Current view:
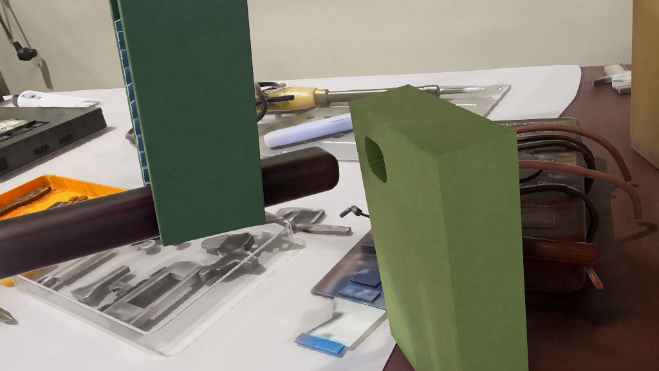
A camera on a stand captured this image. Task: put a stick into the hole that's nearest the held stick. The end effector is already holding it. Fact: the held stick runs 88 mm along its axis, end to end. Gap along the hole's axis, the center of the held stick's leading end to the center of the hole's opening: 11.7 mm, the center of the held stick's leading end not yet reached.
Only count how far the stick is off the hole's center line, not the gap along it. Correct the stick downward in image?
Yes
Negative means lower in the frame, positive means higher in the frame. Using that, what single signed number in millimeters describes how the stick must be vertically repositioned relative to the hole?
-2.0 mm
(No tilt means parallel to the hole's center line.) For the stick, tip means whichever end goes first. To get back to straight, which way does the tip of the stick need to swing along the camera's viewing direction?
Toward the camera
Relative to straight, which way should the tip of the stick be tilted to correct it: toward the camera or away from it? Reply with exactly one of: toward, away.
toward
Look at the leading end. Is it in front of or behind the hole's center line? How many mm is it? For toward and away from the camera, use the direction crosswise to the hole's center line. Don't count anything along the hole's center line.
0.7 mm behind
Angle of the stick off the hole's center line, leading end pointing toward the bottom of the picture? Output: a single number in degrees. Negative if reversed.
3
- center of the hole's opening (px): x=375, y=159
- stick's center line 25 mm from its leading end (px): x=244, y=187
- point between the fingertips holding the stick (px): x=203, y=210
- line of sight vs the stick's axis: 68 deg
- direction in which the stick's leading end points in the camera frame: [0.90, -0.24, 0.36]
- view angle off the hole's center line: 73 deg
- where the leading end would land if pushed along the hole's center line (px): x=372, y=152
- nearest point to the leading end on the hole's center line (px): x=335, y=171
